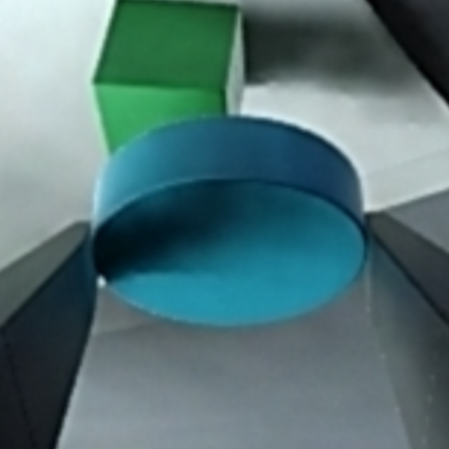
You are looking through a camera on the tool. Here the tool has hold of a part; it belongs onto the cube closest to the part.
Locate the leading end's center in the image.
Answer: (228,198)
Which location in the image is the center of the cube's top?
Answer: (163,131)
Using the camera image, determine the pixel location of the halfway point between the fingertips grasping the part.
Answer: (235,231)
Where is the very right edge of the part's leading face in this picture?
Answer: (358,206)
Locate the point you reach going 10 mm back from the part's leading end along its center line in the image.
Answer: (229,241)
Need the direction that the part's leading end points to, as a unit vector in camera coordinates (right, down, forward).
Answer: [0.02, -0.66, 0.75]
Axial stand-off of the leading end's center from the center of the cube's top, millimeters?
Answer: 13.4 mm
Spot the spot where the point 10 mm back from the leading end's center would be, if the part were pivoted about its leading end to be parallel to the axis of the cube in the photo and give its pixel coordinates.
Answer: (222,242)
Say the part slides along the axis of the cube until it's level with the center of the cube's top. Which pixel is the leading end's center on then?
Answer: (236,145)
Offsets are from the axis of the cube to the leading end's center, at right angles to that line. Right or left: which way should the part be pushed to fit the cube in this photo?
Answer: It should be pushed to the left.
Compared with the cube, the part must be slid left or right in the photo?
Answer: Left
